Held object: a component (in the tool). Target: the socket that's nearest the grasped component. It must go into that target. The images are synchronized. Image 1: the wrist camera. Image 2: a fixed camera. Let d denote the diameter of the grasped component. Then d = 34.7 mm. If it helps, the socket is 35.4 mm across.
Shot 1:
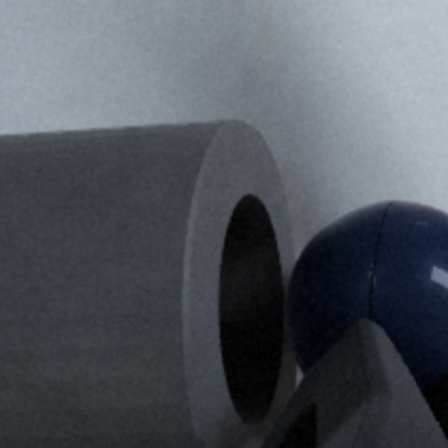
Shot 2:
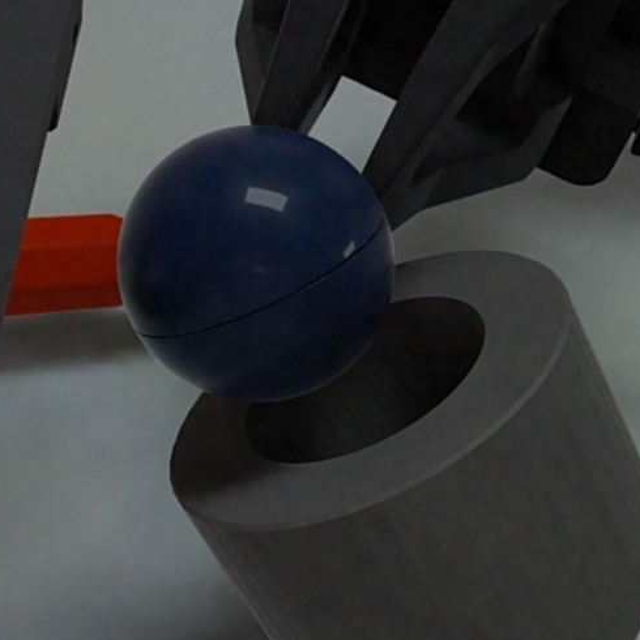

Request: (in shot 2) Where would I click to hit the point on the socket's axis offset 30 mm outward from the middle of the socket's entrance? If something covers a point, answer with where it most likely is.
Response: (260, 187)
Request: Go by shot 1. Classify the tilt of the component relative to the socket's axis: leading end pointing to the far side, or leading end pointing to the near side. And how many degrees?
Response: Far side, 5 degrees
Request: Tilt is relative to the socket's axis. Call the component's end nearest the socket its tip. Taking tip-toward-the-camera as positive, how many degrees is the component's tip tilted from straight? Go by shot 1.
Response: -5 degrees
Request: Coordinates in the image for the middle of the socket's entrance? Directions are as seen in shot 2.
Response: (363, 375)
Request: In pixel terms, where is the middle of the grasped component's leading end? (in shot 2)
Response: (314, 380)
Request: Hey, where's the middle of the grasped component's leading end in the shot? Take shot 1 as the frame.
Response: (290, 305)
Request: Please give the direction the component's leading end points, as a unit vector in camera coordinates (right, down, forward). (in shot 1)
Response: [-0.98, 0.00, 0.18]
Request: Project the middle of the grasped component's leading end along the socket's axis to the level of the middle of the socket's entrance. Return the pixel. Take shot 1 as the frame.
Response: (266, 306)
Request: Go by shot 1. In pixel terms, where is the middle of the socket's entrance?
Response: (255, 307)
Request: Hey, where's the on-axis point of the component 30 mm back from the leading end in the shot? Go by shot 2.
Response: (213, 175)
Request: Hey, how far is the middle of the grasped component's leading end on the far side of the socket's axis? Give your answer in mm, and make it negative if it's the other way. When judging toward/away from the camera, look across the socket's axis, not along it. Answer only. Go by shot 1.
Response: 6.3
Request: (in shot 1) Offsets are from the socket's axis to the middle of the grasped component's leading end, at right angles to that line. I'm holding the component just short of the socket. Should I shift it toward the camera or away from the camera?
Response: I should shift it toward the camera.
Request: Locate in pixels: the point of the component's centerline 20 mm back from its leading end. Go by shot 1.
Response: (411, 309)
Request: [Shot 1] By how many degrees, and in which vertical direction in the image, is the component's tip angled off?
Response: 5° up
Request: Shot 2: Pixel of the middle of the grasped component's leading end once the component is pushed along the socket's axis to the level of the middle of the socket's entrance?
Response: (327, 403)
